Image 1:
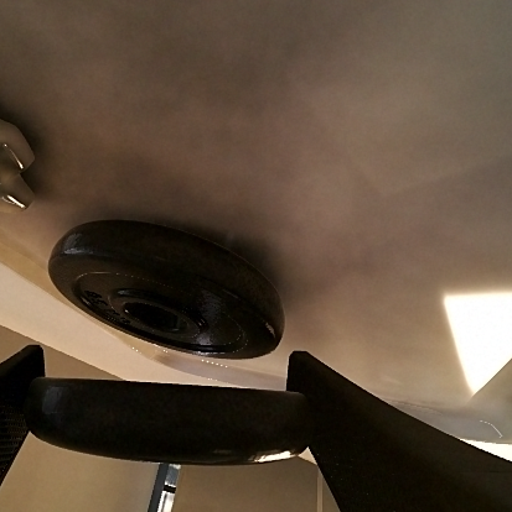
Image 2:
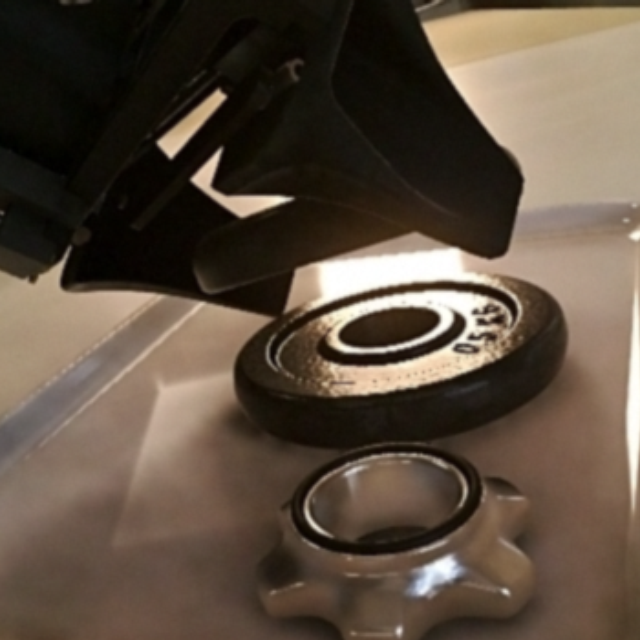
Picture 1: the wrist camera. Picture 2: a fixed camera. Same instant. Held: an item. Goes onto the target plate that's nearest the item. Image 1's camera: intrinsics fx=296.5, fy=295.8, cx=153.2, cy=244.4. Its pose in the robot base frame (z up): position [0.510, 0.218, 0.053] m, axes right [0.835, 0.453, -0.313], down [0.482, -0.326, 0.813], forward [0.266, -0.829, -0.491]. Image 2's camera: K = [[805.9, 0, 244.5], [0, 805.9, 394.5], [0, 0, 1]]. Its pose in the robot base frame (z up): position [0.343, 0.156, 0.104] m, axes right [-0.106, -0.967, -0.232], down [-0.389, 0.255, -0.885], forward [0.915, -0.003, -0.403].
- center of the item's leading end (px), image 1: (165, 384)
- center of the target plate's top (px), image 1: (152, 319)
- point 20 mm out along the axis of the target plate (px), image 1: (135, 371)
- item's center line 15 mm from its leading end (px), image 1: (164, 432)
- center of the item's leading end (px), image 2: (358, 248)
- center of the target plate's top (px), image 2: (390, 325)
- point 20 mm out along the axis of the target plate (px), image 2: (378, 257)
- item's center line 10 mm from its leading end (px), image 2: (349, 214)
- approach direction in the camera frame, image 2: [0.23, 0.89, 0.40]
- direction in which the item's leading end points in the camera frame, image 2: [0.29, 0.95, 0.14]
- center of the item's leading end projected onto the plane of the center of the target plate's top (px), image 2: (371, 314)
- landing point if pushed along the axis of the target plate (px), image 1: (180, 331)
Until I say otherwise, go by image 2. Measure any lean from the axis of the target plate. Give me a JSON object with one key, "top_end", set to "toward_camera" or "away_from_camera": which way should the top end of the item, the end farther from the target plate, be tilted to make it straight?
{"top_end": "toward_camera"}
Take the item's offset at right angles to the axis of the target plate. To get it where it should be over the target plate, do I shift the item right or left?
right
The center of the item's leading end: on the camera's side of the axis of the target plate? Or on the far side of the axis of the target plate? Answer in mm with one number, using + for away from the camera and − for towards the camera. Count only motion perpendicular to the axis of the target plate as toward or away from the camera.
11.2
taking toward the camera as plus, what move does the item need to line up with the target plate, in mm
+11.2 mm
